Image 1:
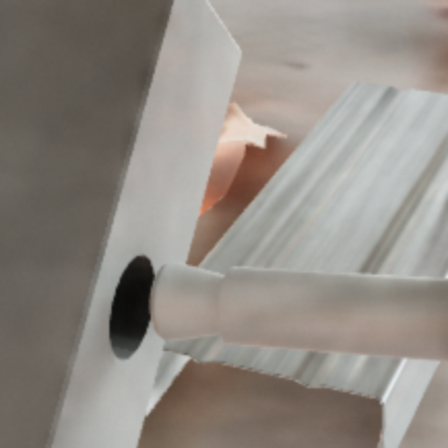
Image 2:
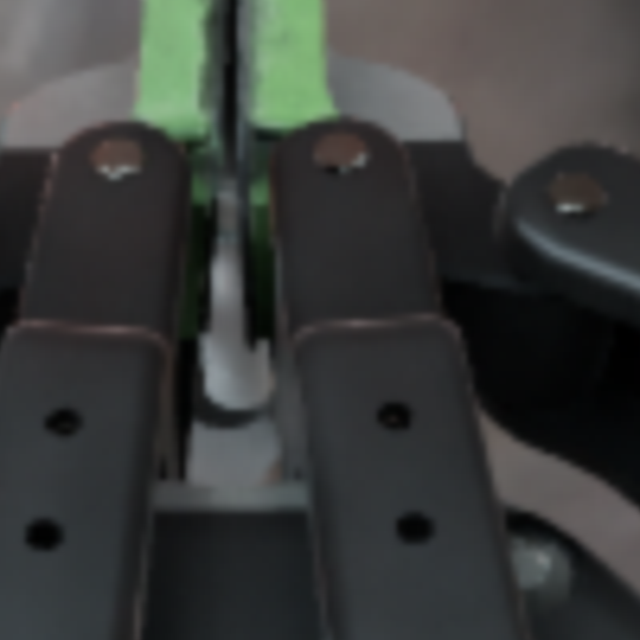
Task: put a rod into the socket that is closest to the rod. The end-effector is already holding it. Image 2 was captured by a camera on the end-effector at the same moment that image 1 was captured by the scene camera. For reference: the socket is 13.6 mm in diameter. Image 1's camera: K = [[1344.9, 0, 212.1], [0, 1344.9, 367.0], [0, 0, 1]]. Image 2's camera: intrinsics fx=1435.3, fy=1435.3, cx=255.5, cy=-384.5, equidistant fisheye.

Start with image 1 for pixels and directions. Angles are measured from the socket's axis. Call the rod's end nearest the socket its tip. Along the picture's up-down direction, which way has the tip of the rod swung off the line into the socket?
Downward
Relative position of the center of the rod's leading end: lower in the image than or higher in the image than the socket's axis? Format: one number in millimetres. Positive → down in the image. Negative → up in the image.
-1.5
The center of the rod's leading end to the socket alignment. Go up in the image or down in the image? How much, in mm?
down, 1.5 mm
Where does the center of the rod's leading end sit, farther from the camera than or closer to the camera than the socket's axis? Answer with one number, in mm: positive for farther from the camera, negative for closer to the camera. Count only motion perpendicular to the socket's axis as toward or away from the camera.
-2.7
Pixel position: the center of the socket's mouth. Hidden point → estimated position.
[133, 307]
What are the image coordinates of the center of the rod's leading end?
[155, 300]
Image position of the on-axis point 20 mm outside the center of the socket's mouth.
[280, 339]
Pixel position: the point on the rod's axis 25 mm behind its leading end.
[352, 313]
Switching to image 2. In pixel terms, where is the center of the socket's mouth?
[225, 395]
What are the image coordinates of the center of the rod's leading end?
[239, 390]
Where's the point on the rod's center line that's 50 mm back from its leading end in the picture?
[235, 146]
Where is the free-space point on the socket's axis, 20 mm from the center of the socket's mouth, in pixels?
[231, 299]
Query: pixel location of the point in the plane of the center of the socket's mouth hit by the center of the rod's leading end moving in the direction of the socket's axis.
[238, 408]
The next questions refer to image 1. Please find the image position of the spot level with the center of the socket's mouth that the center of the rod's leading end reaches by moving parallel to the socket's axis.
[127, 294]
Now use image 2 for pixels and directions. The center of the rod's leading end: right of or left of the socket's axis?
right
